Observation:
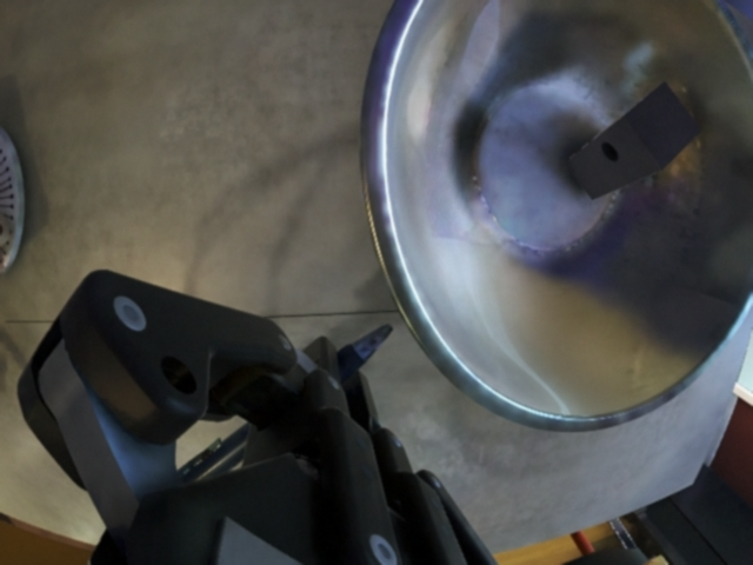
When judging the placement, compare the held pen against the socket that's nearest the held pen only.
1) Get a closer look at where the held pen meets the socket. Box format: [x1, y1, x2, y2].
[220, 100, 650, 530]
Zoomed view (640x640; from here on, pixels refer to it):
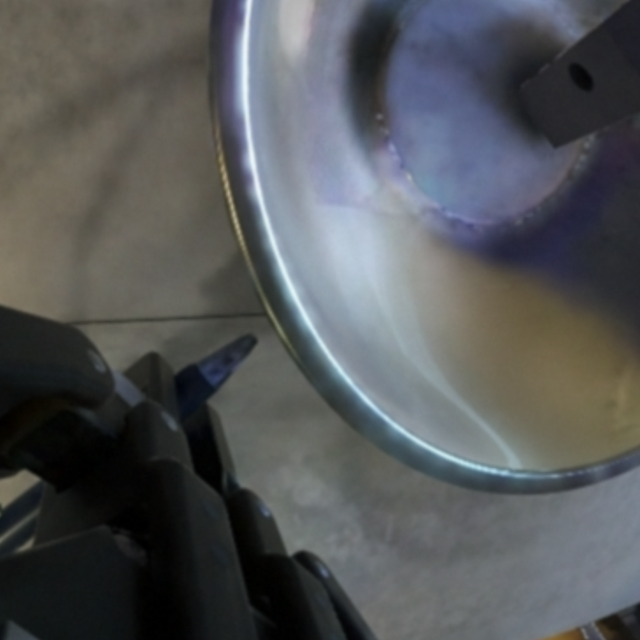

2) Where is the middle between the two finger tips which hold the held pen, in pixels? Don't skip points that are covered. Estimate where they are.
[154, 407]

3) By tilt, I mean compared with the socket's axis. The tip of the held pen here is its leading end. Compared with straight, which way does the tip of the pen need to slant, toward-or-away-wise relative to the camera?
Toward the camera

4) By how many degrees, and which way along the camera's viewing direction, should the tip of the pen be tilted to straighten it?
4.8° toward the camera

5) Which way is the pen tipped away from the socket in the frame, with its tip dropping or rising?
rising

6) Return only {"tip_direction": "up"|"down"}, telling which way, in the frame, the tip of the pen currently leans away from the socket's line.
{"tip_direction": "up"}

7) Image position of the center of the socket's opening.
[580, 77]

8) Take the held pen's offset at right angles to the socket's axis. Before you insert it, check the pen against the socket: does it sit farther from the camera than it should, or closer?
Closer

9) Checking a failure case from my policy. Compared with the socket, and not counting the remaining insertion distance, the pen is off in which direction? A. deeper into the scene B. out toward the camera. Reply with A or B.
B

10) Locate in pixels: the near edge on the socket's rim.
[587, 71]

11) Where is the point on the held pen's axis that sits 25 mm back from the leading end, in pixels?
[175, 400]

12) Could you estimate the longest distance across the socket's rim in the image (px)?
34 px

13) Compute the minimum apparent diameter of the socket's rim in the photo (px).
17 px

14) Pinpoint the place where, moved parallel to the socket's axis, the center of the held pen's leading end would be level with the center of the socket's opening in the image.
[585, 70]

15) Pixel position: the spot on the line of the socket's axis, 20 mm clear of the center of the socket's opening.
[534, 116]

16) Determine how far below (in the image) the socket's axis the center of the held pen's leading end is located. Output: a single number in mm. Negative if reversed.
-0.6

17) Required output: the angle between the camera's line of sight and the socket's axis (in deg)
56.6 degrees

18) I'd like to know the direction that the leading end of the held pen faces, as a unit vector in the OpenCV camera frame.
[0.77, -0.64, -0.01]

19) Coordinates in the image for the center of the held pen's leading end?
[254, 336]

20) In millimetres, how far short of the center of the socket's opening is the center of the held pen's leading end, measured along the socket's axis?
112.5 mm

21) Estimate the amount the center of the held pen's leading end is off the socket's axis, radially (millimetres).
4.0 mm
